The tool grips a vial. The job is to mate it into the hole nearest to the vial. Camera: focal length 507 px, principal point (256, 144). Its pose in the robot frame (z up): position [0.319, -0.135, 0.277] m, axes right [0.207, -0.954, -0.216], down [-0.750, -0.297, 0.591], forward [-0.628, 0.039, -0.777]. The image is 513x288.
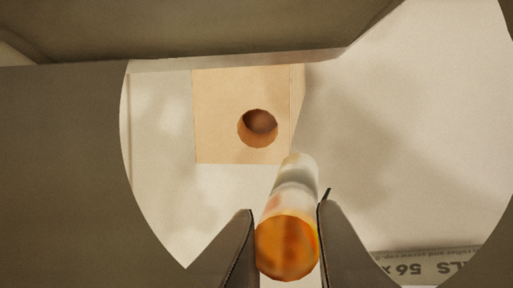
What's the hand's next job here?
Swing the vial's rear end 4° right and 8° farther from the camera, pivoting on its leading end. Shift the vial 18.6 mm left and 5.0 mm closer to the camera. Then slide it straight in.
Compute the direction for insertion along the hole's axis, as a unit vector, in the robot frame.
[-0.35, 0.06, -0.94]
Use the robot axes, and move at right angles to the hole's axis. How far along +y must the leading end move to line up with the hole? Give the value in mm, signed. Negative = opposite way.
19.2
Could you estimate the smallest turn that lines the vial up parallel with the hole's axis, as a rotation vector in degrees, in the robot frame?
[4, -7, -2]
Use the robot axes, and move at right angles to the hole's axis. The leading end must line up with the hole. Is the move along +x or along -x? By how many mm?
2.0 mm +x
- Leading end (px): (299, 170)
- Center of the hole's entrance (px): (257, 128)
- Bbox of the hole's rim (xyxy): [237, 108, 278, 148]
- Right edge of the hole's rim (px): (278, 131)
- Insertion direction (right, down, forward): [0.08, -0.31, 0.95]
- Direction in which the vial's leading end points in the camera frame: [0.12, -0.17, 0.98]
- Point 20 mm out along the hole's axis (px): (253, 142)
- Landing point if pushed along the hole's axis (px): (298, 144)
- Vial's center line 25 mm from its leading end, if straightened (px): (299, 197)
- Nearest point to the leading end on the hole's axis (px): (251, 152)
